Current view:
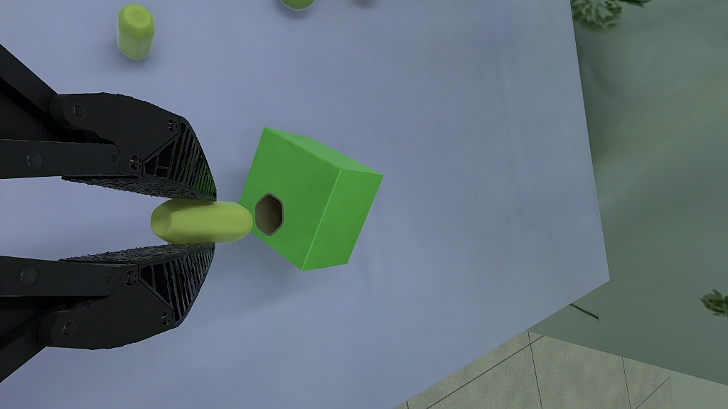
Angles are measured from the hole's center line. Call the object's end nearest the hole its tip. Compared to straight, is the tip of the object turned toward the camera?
No

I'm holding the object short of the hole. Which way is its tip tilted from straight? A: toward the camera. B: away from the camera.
B

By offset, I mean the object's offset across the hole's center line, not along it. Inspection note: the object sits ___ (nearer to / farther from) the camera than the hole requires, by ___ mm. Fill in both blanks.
Nearer to, 7 mm

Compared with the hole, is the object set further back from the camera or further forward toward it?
Further forward

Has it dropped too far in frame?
Yes

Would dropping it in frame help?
No
